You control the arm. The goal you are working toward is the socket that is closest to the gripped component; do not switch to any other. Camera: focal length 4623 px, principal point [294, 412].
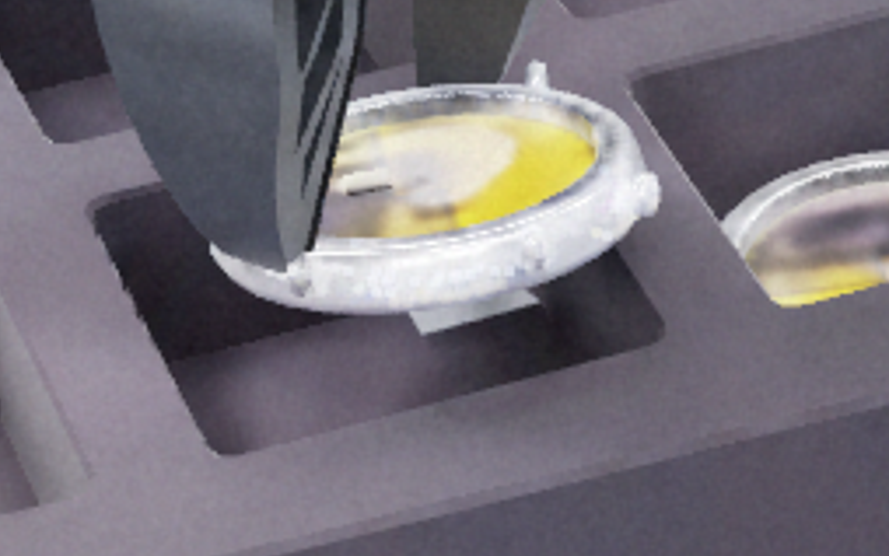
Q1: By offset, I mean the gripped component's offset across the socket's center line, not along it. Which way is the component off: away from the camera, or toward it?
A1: toward
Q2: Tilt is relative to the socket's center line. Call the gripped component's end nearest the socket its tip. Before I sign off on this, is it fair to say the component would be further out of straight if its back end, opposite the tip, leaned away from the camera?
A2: Yes
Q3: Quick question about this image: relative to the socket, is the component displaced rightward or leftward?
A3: It's displaced rightward.
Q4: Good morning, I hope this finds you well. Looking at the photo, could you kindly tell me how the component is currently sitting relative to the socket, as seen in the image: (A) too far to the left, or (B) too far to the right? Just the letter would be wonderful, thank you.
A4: B
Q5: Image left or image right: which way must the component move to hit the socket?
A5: Image left
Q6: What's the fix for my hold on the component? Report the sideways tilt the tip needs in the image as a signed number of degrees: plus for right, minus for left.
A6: -4°
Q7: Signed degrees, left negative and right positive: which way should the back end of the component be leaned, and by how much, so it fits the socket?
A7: +4°
